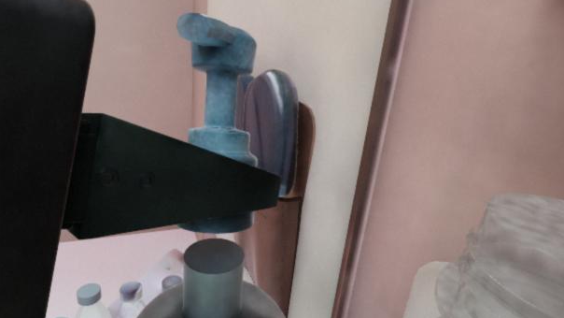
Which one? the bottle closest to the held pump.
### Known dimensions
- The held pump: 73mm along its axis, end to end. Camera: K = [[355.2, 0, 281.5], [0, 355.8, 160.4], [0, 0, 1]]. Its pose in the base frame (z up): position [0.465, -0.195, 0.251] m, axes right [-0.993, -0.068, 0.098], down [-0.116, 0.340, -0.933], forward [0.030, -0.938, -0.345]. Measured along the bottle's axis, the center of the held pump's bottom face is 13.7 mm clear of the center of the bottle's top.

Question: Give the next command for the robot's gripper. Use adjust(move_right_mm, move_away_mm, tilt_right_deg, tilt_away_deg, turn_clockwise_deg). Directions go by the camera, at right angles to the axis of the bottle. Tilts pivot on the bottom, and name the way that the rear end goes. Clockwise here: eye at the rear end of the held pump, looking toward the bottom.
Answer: adjust(0.3, -0.5, -1, -17, 0)

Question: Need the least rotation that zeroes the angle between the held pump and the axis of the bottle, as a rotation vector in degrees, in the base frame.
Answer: [-16, -3, 0]

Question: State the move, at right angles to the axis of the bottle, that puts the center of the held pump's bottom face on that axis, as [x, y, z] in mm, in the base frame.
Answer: [-0.4, 0.4, 0.0]

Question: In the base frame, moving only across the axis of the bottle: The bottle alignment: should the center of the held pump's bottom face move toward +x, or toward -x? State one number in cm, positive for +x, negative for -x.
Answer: -0.04

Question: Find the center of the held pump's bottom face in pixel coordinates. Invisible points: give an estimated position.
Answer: (214, 223)

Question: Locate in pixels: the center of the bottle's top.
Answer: (214, 254)

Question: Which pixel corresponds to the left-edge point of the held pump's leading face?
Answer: (174, 223)

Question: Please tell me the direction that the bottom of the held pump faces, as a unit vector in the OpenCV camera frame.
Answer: [-0.06, 1.00, 0.06]

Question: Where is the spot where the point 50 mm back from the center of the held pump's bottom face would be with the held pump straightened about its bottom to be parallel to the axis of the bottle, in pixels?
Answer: (219, 92)

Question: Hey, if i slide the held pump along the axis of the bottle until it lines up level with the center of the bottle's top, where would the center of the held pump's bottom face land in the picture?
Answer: (213, 254)
